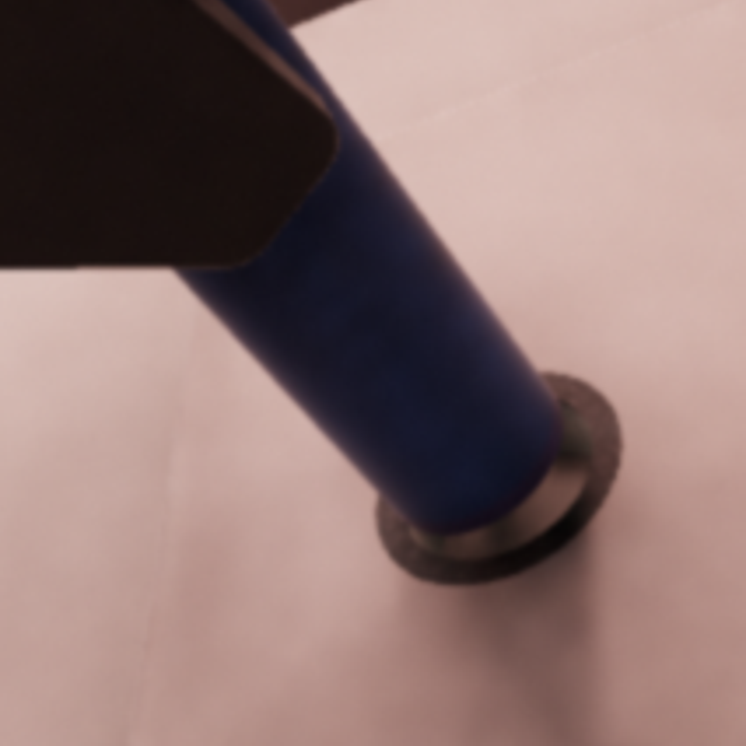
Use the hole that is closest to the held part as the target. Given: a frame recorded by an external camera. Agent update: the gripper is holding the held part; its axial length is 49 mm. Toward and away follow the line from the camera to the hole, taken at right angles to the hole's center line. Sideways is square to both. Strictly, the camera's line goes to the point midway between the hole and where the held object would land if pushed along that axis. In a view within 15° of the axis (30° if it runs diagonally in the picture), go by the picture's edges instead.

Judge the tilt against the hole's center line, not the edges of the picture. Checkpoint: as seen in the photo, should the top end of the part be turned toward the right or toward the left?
right

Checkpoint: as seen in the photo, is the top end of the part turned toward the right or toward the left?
left
